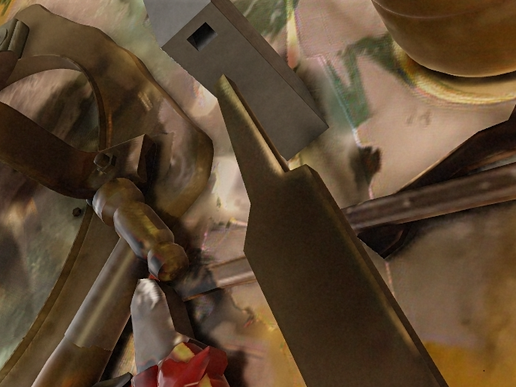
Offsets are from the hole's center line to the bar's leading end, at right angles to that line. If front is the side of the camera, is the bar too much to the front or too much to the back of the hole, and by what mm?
Too much to the back, 4.7 mm.
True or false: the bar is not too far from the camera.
False
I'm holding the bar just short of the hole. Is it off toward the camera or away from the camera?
It's off away from the camera.
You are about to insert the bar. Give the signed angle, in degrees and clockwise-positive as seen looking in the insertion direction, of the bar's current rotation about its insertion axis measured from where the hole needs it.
-5°
